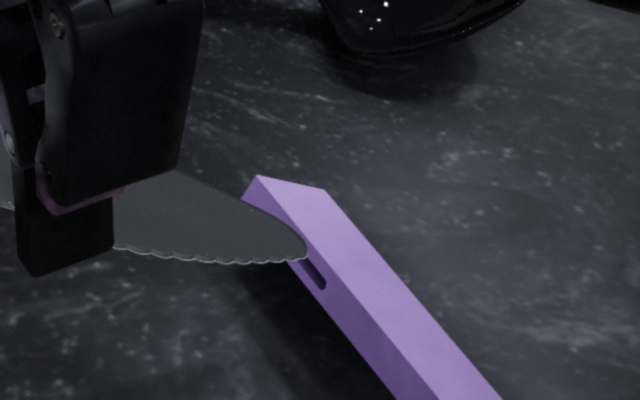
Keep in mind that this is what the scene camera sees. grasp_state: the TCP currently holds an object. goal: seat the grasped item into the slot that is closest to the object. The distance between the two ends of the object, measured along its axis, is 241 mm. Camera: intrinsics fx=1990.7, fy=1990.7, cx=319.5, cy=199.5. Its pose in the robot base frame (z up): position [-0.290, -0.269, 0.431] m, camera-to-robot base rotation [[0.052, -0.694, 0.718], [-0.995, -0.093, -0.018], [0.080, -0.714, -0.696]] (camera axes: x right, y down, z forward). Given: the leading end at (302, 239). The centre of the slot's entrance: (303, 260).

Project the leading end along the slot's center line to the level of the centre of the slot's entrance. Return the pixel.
(323, 243)
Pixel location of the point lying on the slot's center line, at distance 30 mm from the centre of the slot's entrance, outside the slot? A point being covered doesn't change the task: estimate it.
(228, 247)
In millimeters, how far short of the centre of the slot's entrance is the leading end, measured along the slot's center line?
8.7 mm
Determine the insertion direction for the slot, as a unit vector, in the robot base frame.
[0.46, -0.70, -0.56]
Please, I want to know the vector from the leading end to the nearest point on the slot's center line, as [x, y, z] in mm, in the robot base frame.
[-0.6, 5.2, -7.1]
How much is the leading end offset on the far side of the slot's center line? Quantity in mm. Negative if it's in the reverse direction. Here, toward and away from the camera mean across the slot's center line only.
-6.6
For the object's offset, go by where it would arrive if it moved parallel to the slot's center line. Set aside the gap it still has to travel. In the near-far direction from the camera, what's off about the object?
It's too near the camera.
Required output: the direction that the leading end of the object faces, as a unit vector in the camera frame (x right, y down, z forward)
[0.68, 0.14, 0.72]
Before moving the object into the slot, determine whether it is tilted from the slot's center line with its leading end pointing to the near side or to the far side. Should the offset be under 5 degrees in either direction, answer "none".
none
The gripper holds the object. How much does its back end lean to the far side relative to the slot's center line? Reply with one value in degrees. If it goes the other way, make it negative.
1
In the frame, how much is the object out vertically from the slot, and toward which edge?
5.8 mm, toward the top edge
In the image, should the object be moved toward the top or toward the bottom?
Bottom
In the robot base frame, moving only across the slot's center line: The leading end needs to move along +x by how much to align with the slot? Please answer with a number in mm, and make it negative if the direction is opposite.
-0.6
